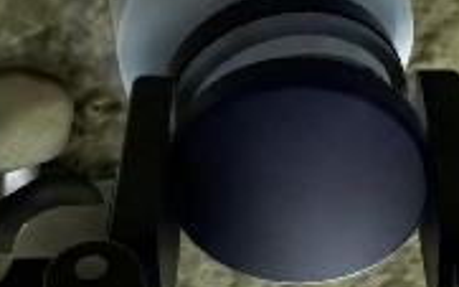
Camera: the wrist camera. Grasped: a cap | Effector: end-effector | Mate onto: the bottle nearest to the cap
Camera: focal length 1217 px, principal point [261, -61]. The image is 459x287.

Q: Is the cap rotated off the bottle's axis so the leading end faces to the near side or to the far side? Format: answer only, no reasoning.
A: Far side

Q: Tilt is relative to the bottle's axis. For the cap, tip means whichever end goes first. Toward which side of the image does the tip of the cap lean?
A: Right
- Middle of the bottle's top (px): [296, 139]
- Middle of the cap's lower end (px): [298, 161]
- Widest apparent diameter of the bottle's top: 218 px
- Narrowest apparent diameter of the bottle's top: 158 px
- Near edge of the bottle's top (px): [272, 58]
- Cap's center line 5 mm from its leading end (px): [299, 183]
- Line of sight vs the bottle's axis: 44°
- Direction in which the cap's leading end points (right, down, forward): [0.01, -0.50, 0.86]
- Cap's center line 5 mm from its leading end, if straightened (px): [306, 184]
